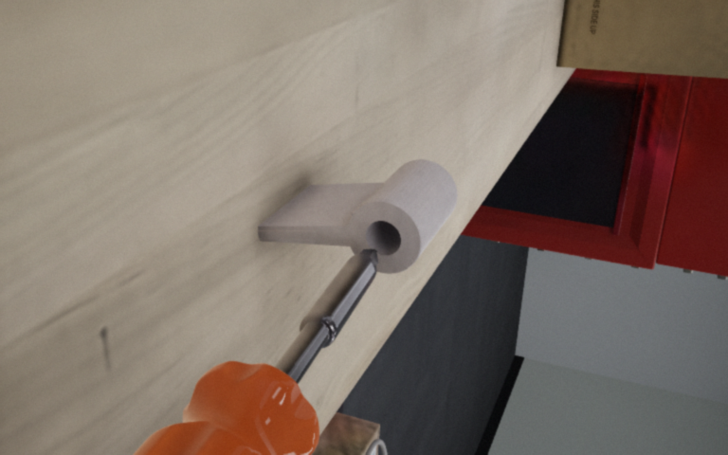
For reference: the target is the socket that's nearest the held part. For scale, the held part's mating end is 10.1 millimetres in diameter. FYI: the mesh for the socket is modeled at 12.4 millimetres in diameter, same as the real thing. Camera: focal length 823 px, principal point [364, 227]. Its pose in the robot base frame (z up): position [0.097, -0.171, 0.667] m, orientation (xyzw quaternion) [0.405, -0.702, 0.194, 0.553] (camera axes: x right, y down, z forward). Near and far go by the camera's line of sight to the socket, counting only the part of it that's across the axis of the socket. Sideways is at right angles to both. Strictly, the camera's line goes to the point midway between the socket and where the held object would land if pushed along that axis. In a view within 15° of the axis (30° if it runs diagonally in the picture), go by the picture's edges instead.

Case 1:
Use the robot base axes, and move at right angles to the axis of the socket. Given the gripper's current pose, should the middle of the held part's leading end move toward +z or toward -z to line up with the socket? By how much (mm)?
+z, 2 mm
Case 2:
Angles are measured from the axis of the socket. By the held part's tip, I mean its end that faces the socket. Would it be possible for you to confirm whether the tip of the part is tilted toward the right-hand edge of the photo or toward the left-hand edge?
It is tilted toward the left-hand edge.
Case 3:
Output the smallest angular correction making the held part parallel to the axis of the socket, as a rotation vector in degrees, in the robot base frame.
[-6, 2, 5]
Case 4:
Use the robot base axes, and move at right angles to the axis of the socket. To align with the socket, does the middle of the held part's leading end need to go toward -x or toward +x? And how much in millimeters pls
+x, 4 mm
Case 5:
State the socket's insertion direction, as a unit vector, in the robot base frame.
[-0.26, -0.96, 0.00]
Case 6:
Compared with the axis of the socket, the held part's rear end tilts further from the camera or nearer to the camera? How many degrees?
nearer, 7°
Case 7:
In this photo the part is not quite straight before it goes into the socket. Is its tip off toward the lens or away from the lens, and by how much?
Away from the lens, 7°
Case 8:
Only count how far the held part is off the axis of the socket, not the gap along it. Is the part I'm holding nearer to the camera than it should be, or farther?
It's farther than it should be.
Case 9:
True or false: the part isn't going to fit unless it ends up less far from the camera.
True
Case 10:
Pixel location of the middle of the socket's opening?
[383, 238]
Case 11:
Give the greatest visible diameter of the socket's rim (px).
37 px
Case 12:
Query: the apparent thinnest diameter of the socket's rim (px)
32 px
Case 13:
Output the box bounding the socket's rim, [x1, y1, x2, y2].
[365, 220, 400, 255]
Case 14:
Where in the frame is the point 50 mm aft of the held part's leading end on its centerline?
[328, 314]
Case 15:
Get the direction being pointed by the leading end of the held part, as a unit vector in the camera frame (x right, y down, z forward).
[0.25, -0.31, 0.92]
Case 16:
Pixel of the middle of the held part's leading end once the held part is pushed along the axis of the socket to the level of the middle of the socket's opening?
[377, 247]
